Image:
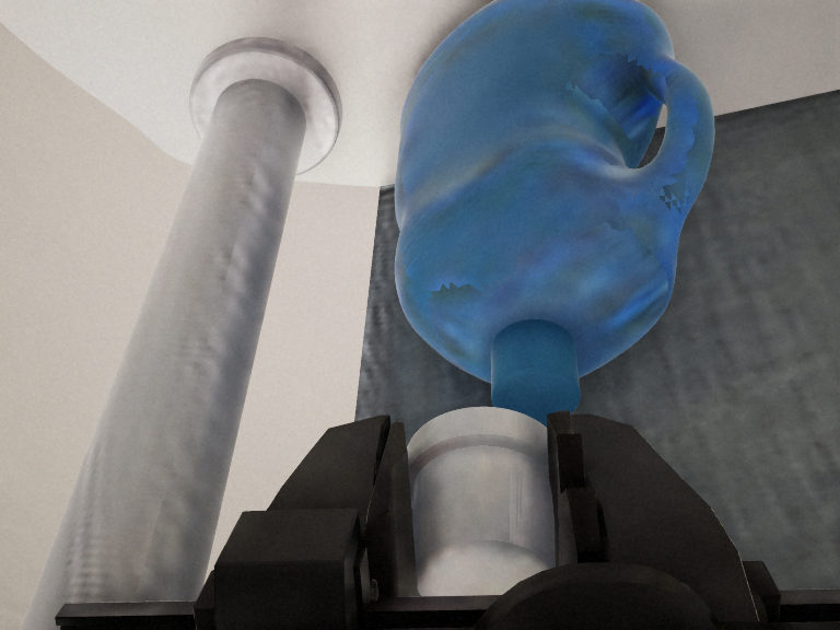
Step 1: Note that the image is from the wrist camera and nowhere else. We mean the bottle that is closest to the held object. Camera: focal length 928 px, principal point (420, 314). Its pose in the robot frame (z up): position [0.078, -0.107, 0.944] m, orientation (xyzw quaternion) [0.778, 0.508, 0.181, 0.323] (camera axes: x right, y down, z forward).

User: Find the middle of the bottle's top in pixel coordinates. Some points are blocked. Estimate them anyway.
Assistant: (535, 399)

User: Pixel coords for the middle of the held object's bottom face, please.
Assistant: (483, 460)

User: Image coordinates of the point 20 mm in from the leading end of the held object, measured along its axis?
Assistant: (484, 565)

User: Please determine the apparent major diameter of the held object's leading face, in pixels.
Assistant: 158 px

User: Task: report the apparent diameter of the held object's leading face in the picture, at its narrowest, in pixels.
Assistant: 106 px

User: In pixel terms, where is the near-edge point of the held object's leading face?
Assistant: (480, 404)

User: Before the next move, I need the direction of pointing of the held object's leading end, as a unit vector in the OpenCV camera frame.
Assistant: [0.05, -0.63, 0.77]

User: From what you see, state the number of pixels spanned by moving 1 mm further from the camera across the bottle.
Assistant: 3.8

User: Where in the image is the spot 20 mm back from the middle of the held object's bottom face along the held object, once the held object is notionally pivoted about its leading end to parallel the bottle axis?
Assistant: (484, 570)

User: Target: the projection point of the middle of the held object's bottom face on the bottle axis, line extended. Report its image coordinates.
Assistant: (540, 471)

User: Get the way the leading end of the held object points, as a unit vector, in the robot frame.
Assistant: [0.06, -0.03, -1.00]

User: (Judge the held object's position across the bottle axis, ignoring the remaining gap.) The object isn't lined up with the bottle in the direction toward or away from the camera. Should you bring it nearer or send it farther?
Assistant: Farther

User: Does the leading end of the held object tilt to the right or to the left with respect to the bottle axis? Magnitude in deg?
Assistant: left, 0.2°

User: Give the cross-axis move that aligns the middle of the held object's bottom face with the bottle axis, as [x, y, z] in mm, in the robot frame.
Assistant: [5.9, 7.5, 0.0]

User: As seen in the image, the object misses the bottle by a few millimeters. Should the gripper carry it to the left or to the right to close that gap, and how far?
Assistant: To the right, 9 mm

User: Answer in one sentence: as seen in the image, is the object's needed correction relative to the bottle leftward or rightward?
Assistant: Its needed correction is rightward.

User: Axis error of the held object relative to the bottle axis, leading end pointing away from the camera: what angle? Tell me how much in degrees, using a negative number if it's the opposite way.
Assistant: 3.9

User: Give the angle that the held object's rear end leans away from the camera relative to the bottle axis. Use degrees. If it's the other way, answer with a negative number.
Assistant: -3.9

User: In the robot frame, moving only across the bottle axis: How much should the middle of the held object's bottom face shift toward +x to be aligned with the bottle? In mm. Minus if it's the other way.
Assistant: 6
